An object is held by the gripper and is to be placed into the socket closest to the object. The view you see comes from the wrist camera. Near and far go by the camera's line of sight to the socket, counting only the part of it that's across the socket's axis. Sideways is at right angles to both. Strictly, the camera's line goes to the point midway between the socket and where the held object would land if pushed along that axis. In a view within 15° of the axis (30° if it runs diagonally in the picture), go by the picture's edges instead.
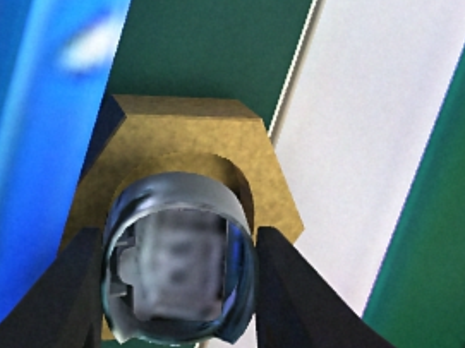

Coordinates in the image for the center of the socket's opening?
(181,232)
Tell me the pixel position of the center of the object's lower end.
(175,246)
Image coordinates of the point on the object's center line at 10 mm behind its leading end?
(179,276)
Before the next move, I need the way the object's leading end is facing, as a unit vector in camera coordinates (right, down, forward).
[-0.04, -0.23, 0.97]
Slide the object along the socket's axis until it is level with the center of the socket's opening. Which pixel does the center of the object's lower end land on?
(158,217)
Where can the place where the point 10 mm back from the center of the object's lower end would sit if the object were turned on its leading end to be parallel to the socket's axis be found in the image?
(192,276)
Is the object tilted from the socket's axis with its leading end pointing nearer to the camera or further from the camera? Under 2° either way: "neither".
further
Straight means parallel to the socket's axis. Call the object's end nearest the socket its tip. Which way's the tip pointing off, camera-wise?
Away from the camera.
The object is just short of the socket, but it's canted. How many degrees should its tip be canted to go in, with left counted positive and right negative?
+11°
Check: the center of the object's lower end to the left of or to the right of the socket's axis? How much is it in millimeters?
2 mm left
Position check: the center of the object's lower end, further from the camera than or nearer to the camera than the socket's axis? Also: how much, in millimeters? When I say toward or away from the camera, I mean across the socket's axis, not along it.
5 mm nearer
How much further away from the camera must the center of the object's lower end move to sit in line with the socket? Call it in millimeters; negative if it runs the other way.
5
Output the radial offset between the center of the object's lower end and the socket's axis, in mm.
6
